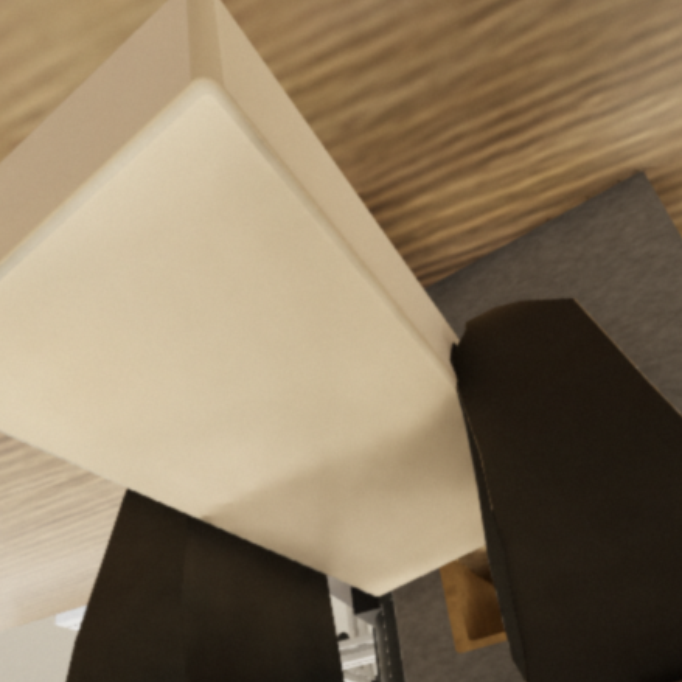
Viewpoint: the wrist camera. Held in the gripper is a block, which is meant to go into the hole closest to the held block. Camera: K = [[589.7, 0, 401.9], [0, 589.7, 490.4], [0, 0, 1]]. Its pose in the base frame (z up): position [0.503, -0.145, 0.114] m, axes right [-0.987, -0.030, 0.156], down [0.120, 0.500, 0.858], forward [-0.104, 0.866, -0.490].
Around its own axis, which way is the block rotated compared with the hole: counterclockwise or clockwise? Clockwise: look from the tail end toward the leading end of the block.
counterclockwise
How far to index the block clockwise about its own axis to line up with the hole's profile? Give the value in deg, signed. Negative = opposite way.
8
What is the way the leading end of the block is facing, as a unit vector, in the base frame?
[-0.51, 0.86, 0.00]
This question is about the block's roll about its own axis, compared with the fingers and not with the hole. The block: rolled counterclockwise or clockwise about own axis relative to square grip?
counterclockwise
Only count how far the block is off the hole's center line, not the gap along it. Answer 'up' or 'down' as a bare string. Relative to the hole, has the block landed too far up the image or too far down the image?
up
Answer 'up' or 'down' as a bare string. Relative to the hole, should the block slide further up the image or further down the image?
down
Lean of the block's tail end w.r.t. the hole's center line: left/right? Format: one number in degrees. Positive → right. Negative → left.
0
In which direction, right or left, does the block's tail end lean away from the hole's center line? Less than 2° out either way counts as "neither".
neither
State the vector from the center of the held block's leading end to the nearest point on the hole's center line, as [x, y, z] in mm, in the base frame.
[-2.8, -1.7, 2.0]
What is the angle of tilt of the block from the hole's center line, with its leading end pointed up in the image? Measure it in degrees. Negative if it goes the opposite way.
0
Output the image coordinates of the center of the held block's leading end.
(449, 514)
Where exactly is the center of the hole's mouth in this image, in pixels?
(537, 573)
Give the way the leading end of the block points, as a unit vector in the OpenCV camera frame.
[0.48, 0.37, 0.80]
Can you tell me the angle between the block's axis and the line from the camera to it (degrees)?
32°
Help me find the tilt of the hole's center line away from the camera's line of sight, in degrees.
22°
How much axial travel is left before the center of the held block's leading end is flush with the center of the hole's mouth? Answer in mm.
29.3 mm
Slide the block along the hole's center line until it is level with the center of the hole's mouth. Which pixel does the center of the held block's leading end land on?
(517, 568)
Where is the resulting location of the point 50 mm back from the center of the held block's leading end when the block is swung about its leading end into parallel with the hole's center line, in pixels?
(168, 291)
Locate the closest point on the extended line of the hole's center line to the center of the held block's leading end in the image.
(474, 519)
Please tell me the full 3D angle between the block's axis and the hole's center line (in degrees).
0°
